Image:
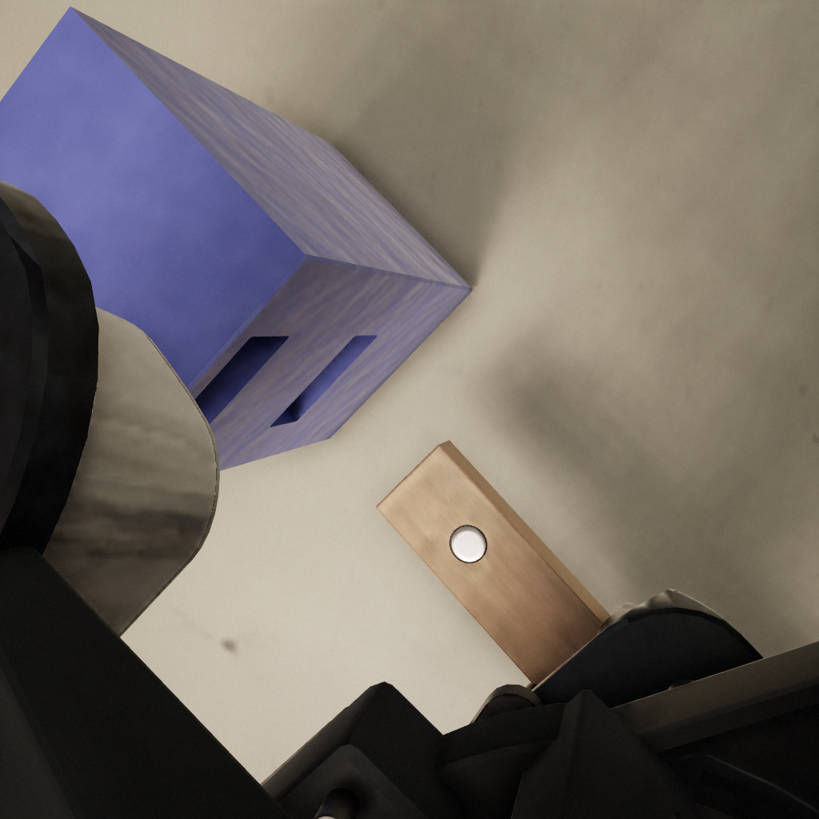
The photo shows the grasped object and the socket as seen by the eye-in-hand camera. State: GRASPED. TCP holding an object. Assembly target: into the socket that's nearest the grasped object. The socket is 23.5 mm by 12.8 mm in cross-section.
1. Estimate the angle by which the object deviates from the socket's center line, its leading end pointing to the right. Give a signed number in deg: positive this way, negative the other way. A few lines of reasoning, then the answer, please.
Leading end at (412, 473)
30 mm back along its center line: (521, 592)
If it were straight, that would be at (522, 591)
The difference has a component of 1.1 px to the left
At about 5.41 px/mm, that's 1.1 / 5.41 = 0.2 mm
Its rear end leans asin(0.2 / 30) = 0° that way
Answer: 0
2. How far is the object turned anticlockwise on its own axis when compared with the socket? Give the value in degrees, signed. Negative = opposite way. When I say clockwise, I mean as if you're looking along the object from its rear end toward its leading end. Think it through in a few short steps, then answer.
Across its leading end, its midline runs from (380, 503) to (444, 441)
Matched to the socket, that would run from (380, 504) to (444, 441)
So it's rolled about 1° anticlockwise
Answer: +1
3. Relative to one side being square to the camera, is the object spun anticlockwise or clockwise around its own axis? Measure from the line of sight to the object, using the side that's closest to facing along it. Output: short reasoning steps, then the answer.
Across its leading end, its midline runs from (380, 503) to (444, 441)
Square to the camera, that would run from (377, 504) to (446, 441)
So it's rolled about 19° anticlockwise
Answer: Anticlockwise
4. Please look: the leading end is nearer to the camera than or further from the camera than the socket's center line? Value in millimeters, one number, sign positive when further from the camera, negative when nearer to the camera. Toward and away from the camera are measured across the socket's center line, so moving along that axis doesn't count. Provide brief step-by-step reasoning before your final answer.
Leading end at (412, 473), socket at (324, 380)
Gap along the axis ≈ 22.7 mm
Pushed straight in, it lands at (332, 387)
Its miss has a component of 9.9 px further from the camera
Scale that way ≈ 1.17 px/mm
Offset = 9.9 / 1.17 = 8.5 mm
Answer: +8.5
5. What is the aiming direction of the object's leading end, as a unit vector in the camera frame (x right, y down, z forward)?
[-0.67, -0.73, 0.15]
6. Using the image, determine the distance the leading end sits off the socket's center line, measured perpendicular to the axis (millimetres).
8.5
